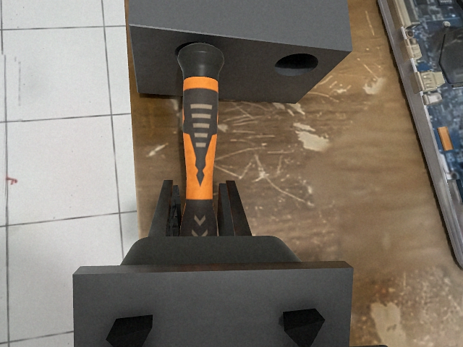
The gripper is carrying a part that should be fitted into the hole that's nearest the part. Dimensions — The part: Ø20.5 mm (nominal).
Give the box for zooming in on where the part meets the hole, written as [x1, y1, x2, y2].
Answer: [50, 0, 290, 240]
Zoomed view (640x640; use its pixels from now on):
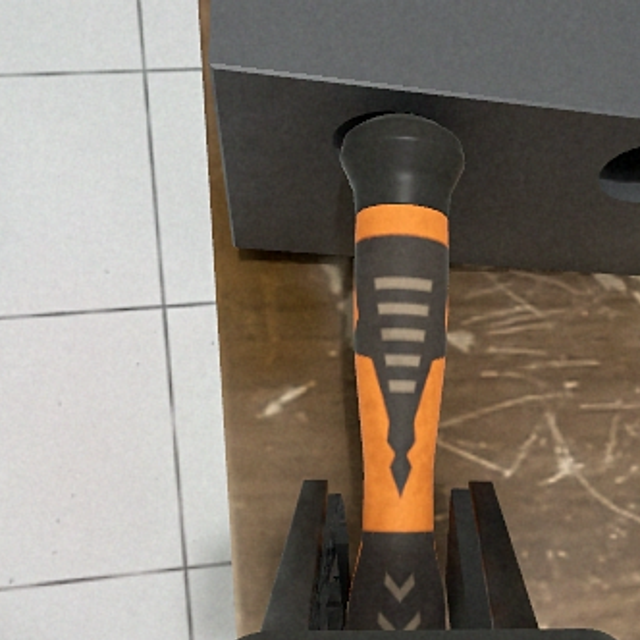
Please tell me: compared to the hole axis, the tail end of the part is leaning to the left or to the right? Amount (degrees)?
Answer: left, 1°
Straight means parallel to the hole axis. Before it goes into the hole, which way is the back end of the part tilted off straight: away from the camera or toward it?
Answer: The back end is tilted 9° away from the camera.
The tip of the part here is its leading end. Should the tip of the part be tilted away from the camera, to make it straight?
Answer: Yes
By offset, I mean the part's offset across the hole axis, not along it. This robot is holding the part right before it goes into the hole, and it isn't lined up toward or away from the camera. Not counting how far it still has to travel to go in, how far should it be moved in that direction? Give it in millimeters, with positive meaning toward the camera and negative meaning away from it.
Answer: -9.1 mm
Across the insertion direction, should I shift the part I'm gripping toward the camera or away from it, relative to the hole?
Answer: I should shift it away from the camera.
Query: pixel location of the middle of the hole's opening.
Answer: (393, 147)
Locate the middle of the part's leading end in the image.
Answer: (403, 122)
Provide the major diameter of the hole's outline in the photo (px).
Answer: 125 px
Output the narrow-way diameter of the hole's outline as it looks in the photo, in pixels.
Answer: 68 px
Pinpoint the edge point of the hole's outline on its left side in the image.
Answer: (331, 146)
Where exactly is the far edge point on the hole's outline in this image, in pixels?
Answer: (394, 179)
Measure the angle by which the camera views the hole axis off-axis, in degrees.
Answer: 59°
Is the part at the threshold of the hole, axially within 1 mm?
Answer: yes
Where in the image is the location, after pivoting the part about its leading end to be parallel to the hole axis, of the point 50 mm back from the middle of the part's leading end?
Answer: (406, 415)
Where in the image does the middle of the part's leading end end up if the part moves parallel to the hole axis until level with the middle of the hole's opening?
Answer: (403, 117)
